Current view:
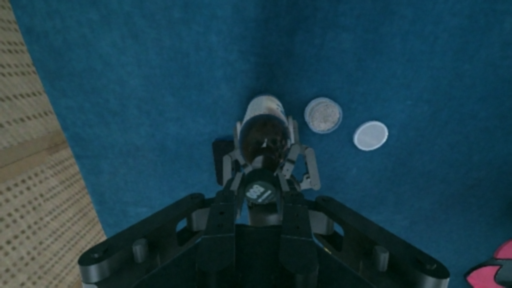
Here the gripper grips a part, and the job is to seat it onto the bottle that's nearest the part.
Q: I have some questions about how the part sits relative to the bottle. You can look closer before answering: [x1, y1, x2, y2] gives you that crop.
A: [220, 130, 320, 230]
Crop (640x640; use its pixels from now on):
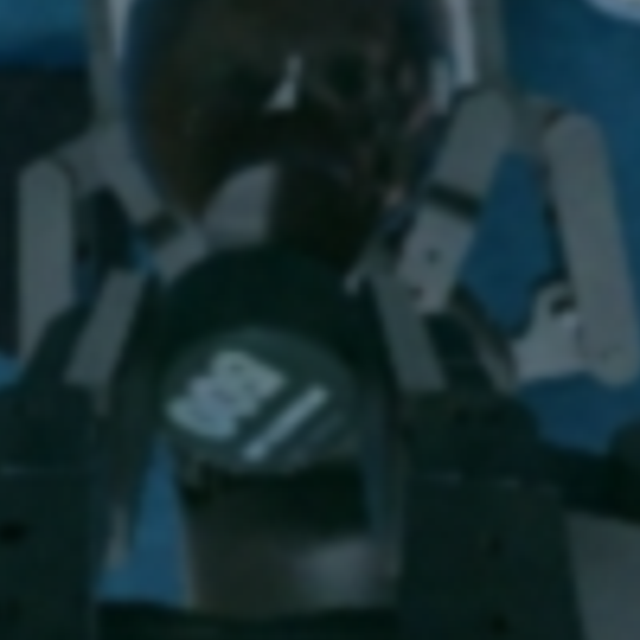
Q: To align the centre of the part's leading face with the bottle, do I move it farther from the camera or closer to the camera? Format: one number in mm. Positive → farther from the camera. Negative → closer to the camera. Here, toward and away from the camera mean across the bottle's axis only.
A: -8.1
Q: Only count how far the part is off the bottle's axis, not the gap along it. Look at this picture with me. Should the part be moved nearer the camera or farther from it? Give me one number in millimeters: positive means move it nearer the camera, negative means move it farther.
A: +8.1 mm
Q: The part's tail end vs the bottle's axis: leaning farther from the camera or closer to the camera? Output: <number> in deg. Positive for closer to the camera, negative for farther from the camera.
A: -7
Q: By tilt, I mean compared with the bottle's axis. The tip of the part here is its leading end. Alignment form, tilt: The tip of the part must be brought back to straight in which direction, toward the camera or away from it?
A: The tip must be brought back 7° away from the camera.
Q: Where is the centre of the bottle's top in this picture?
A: (284, 234)
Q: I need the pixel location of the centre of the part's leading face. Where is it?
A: (258, 319)
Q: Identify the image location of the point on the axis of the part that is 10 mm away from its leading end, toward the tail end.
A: (257, 373)
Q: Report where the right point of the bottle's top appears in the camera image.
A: (368, 237)
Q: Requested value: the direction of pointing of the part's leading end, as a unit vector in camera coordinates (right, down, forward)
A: [0.04, -0.55, 0.83]
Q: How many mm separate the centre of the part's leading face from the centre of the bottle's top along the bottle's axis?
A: 9.6 mm
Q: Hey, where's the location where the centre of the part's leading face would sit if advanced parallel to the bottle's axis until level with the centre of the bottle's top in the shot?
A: (260, 279)
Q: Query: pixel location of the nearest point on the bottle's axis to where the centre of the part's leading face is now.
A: (284, 273)
